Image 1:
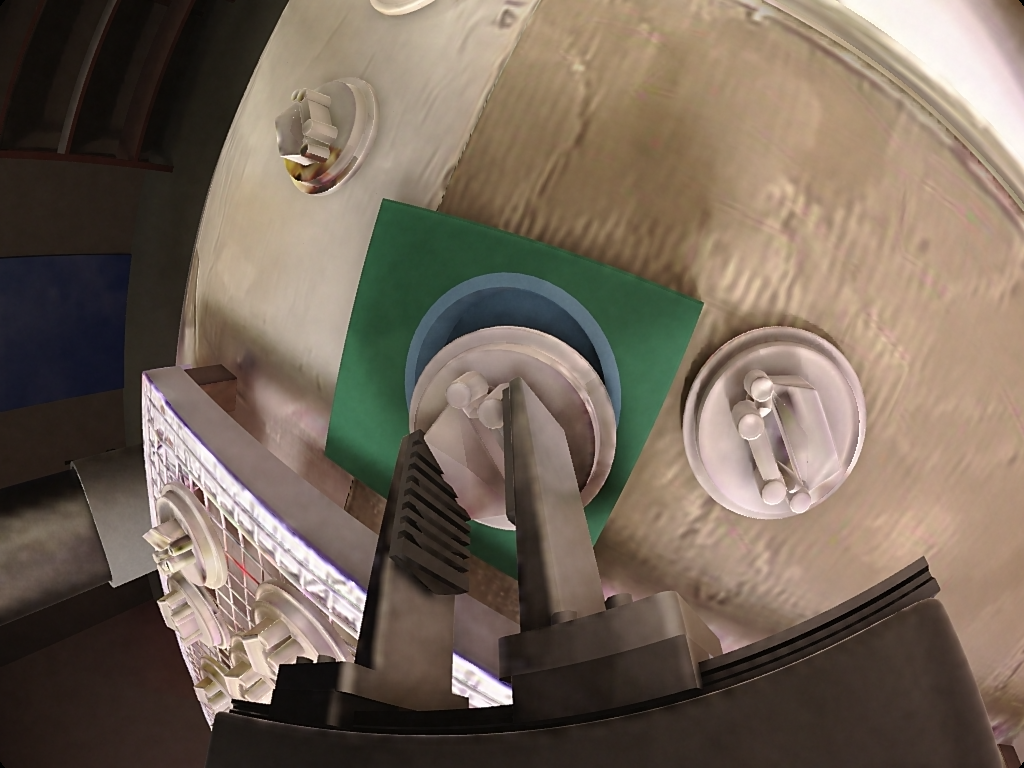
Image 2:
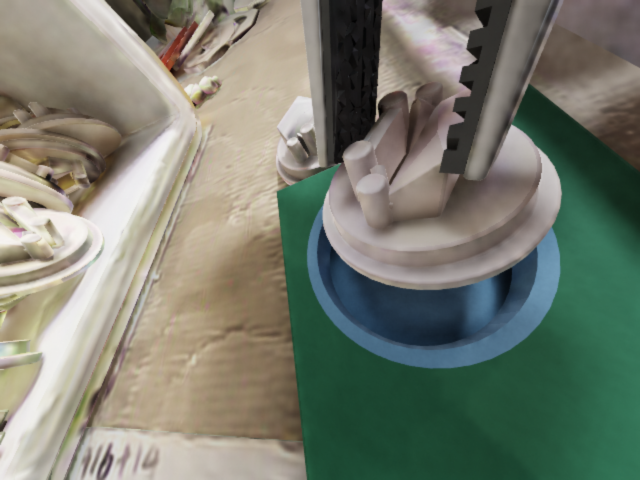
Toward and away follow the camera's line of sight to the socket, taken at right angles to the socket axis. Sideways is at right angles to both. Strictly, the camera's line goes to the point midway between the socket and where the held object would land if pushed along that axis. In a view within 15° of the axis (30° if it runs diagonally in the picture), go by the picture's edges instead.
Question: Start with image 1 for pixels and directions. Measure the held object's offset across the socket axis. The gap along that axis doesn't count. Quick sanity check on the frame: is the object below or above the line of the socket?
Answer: Below
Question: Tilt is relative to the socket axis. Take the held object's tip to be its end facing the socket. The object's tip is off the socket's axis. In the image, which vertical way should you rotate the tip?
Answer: Down
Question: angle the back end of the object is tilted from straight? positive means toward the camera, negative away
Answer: +8°
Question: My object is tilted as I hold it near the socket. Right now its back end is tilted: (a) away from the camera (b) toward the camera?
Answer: b
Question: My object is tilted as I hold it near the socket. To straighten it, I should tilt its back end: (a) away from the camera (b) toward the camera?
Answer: a
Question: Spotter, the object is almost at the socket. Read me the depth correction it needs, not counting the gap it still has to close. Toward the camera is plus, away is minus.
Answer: -2.0 mm
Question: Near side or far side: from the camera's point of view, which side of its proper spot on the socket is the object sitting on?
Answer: Near side
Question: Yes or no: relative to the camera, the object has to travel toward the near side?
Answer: No
